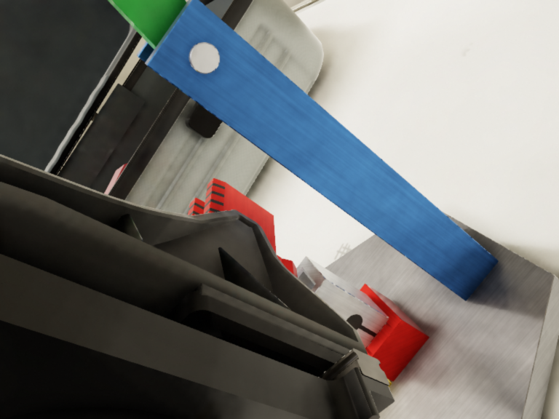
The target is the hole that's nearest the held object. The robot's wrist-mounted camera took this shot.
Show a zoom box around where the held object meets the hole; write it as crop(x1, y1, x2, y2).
crop(260, 220, 360, 320)
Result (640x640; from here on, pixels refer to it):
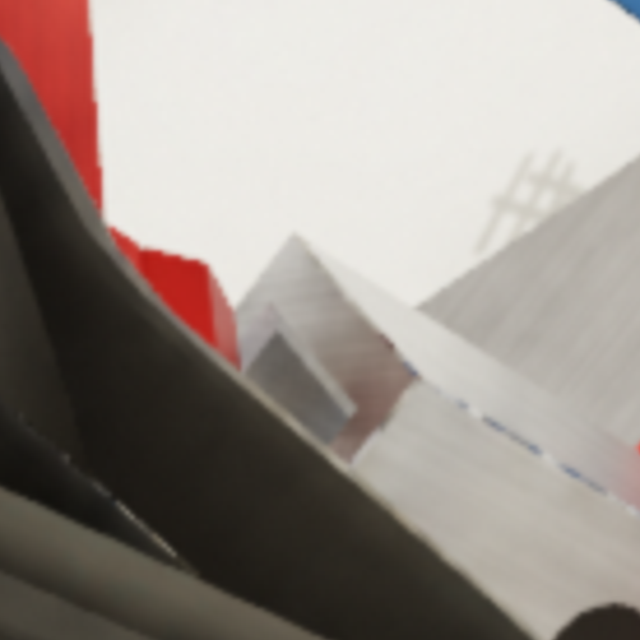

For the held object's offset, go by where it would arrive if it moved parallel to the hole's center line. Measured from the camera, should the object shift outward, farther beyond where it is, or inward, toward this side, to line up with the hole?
Outward

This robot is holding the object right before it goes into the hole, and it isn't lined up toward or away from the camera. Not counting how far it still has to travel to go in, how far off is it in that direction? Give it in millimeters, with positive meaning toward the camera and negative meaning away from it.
+3.1 mm

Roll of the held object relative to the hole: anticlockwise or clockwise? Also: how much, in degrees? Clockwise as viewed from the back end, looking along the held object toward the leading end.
clockwise, 20°

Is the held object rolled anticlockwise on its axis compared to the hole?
no

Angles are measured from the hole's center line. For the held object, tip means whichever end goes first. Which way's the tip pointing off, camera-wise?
Toward the camera.

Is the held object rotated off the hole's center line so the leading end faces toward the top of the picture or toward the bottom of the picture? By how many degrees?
down, 2°
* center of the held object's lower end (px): [222, 386]
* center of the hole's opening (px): [261, 418]
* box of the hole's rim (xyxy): [179, 311, 348, 532]
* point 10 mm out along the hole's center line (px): [158, 357]
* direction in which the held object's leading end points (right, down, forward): [0.75, 0.52, 0.41]
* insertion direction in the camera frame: [0.73, 0.49, 0.48]
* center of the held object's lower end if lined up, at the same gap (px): [195, 380]
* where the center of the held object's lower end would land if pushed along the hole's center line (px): [288, 425]
